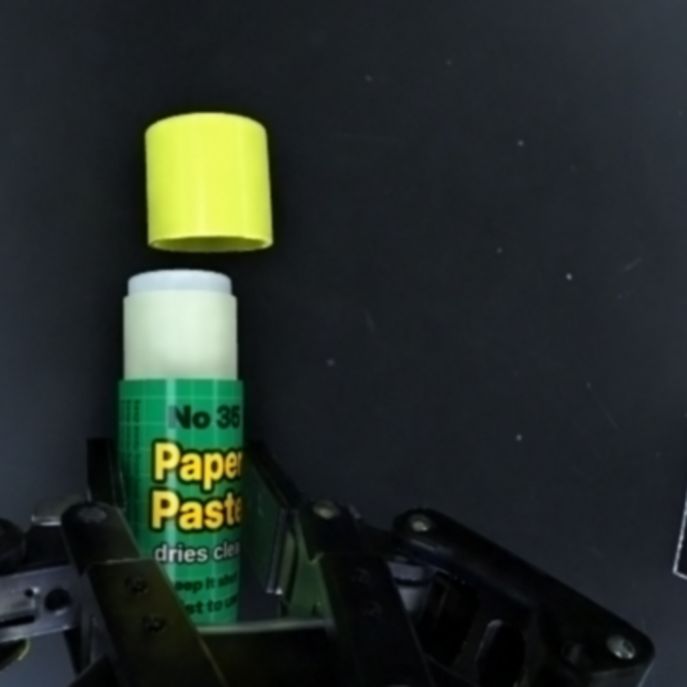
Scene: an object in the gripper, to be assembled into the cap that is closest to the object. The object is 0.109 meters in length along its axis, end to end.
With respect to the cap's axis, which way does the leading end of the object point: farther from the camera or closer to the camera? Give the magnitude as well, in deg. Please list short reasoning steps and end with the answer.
If it were straight, the object would be seen about 85° from end-on
It's seen about 79° from end-on
Its tail end leans 85 - 79 = 6° closer to the camera, so its leading end points farther from the camera
=> 6° farther
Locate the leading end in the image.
(179, 279)
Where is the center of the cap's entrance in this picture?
(210, 244)
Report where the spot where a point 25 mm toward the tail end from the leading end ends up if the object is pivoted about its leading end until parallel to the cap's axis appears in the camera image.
(180, 382)
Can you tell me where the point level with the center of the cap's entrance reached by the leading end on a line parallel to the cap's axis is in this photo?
(178, 243)
